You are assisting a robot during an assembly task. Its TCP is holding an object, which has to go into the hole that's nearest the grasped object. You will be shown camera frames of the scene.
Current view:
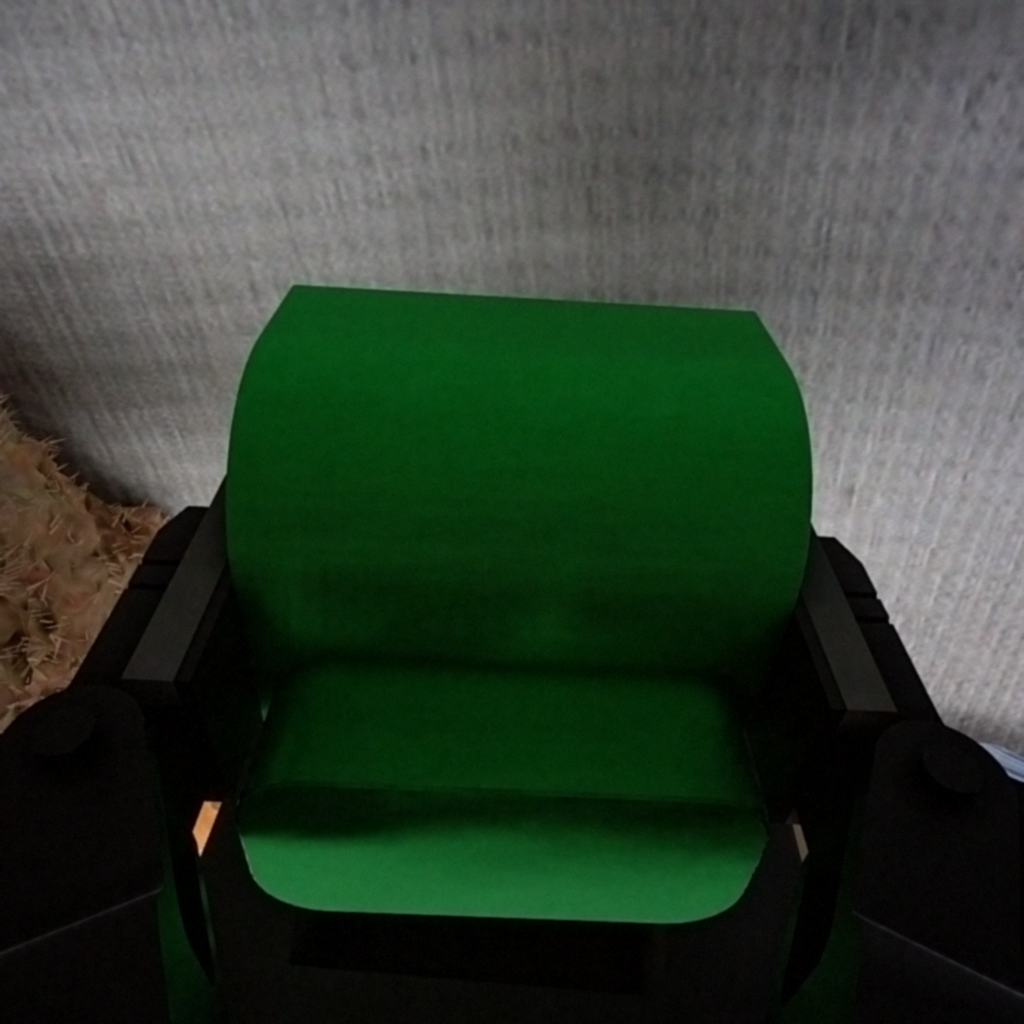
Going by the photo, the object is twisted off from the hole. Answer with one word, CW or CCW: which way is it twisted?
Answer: CCW
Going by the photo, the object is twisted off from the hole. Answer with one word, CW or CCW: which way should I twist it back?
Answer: CW
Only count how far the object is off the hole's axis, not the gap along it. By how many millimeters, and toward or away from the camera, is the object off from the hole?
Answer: 5.7 mm toward the camera.
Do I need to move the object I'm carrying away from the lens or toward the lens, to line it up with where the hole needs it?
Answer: I need to move it away from the lens.
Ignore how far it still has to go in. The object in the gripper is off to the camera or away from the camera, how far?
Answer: To the camera, 5.7 mm.
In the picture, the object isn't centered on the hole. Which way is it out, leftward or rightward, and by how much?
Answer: Rightward, 0.8 mm
